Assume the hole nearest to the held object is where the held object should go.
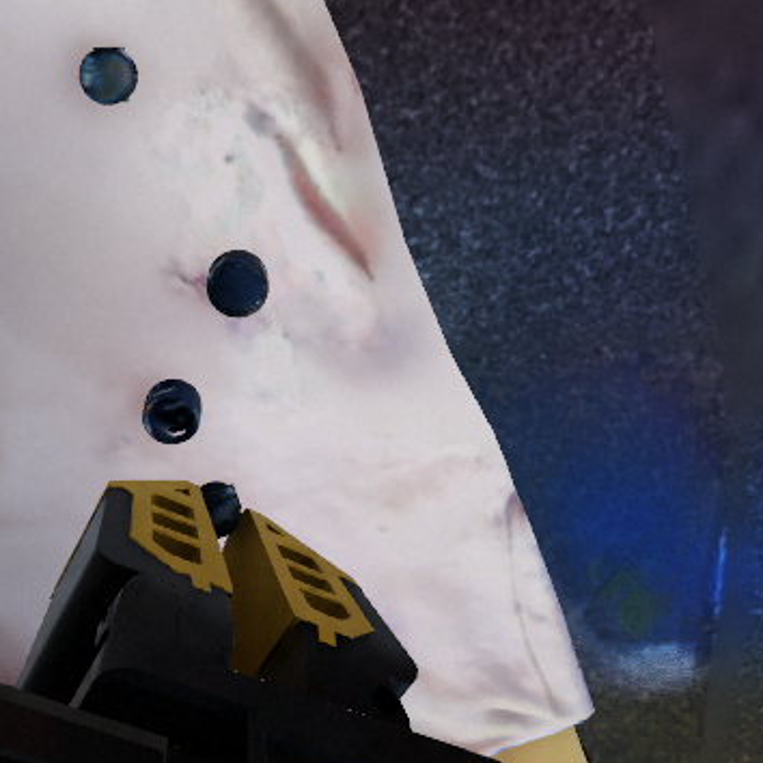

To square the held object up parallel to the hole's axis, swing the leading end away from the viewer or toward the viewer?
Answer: toward
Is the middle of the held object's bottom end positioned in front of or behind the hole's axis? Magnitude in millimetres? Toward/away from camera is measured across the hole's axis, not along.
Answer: 18 mm behind
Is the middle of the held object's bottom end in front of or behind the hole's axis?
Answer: behind
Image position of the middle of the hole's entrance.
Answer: [170, 420]
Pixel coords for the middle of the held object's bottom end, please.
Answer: [215, 503]
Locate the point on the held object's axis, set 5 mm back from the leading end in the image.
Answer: [216, 512]
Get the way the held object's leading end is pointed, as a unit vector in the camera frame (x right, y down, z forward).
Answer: [-0.12, -0.17, 0.98]
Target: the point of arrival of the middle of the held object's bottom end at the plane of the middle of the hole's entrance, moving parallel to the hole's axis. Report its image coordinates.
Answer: [216, 478]
